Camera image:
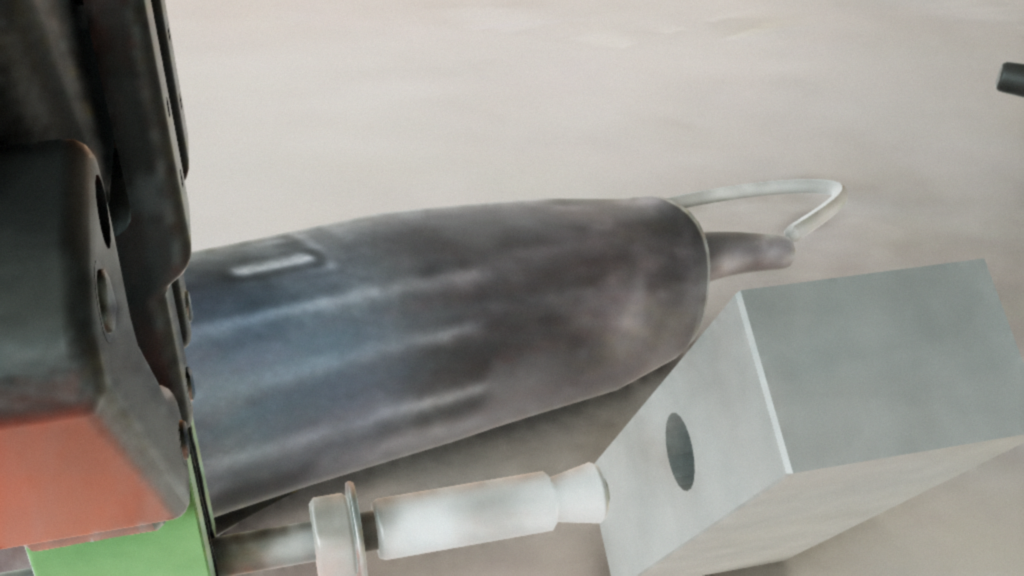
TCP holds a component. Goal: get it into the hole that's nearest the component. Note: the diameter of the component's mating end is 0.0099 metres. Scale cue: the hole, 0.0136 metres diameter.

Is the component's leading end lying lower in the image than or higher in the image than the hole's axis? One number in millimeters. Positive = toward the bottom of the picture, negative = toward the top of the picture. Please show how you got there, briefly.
Leading end at (605, 490), hole at (679, 451)
Gap along the axis ≈ 16.3 mm
Pushed straight in, it lands at (698, 475)
Its miss has a component of 26.3 px toward the bottom of the picture
Scale that way ≈ 5.96 px/mm
Offset = 26.3 / 5.96 = 4.4 mm
Final answer: 4.4
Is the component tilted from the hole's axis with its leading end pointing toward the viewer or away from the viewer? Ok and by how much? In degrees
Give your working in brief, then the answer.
If it were straight, the component would be seen about 75° from end-on
It's seen about 75° from end-on
Its back end leans 75 - 75 = 0°
Final answer: 0 degrees
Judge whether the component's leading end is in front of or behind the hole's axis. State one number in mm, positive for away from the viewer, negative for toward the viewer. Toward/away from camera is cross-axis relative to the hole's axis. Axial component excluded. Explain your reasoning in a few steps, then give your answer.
Leading end at (605, 490), hole at (679, 451)
Gap along the axis ≈ 16.3 mm
Pushed straight in, it lands at (698, 475)
Its miss has a component of 14.5 px toward the viewer
Scale that way ≈ 1.96 px/mm
Offset = 14.5 / 1.96 = 7.4 mm
Final answer: -7.4
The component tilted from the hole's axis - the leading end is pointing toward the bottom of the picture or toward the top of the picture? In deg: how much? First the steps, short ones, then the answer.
Leading end at (605, 490)
50 mm back along its center line: (298, 543)
If it were straight, that would be at (297, 541)
The difference has a component of 1.8 px toward the bottom of the picture
At about 6.57 px/mm, that's 1.8 / 6.57 = 0.3 mm
Its back end leans asin(0.3 / 50) = 0° that way
Final answer: 0 degrees
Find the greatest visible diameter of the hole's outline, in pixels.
80 px
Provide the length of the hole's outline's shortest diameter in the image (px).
26 px
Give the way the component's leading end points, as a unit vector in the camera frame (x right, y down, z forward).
[0.97, -0.13, 0.21]
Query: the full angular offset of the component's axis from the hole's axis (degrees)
0 degrees
